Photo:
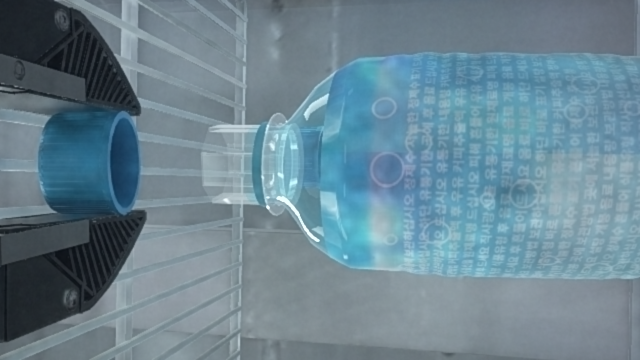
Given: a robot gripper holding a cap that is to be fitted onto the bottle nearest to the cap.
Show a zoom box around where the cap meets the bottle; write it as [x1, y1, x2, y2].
[30, 50, 280, 300]
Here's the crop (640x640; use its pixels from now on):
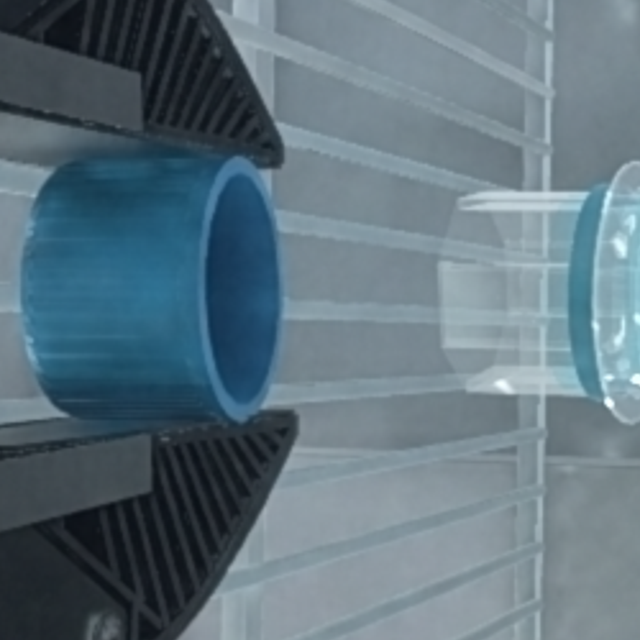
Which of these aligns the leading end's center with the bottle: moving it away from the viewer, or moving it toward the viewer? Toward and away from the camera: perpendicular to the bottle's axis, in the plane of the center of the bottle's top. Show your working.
Leading end at (245, 289), bottle at (476, 290)
Gap along the axis ≈ 22.7 mm
Pushed straight on, it lands at (424, 292)
Its miss has a component of 51.5 px toward the viewer
Scale that way ≈ 3.21 px/mm
Offset = 51.5 / 3.21 = 16.0 mm
So: away
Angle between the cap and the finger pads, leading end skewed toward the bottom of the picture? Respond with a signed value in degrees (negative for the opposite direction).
0
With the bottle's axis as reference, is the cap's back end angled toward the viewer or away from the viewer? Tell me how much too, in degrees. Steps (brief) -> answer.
Leading end at (245, 289)
20 mm back along its center line: (75, 291)
If it were straight, that would be at (95, 287)
The difference has a component of 23.7 px toward the viewer
At about 5.28 px/mm, that's 23.7 / 5.28 = 4.5 mm
Its back end leans asin(4.5 / 20) = 13° that way, so its leading end points away from the viewer
So: 13 degrees toward
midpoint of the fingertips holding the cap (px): (193, 290)
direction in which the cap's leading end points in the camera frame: [1.00, -0.01, 0.03]
